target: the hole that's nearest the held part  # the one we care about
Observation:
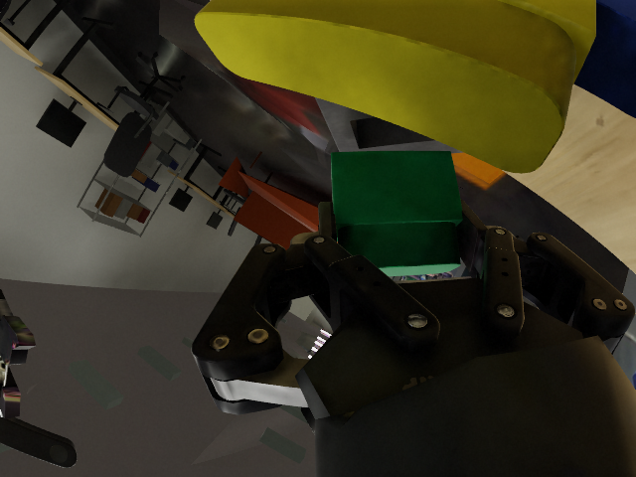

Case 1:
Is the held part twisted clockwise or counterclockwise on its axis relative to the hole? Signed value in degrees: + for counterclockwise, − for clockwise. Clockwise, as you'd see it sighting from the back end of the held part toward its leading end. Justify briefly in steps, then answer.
Across its leading end, its midline runs from (331, 166) to (442, 164)
Matched to the hole, that would run from (332, 172) to (445, 158)
So it's rolled about 13° clockwise
Final answer: -13

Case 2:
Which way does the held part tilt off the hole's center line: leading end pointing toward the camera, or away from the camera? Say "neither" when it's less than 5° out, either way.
neither

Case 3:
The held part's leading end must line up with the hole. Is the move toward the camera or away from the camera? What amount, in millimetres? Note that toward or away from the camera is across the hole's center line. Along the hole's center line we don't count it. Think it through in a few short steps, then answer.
Leading end at (388, 165), hole at (407, 129)
Gap along the axis ≈ 27.0 mm
Pushed straight in, it lands at (383, 124)
Its miss has a component of 8.1 px toward the camera
Scale that way ≈ 0.92 px/mm
Offset = 8.1 / 0.92 = 8.8 mm
Final answer: Away, 8.8 mm
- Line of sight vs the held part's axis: 62°
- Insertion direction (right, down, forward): [-0.02, -0.97, 0.26]
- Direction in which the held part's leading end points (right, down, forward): [-0.03, -0.96, 0.27]
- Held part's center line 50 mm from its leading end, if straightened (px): (397, 255)
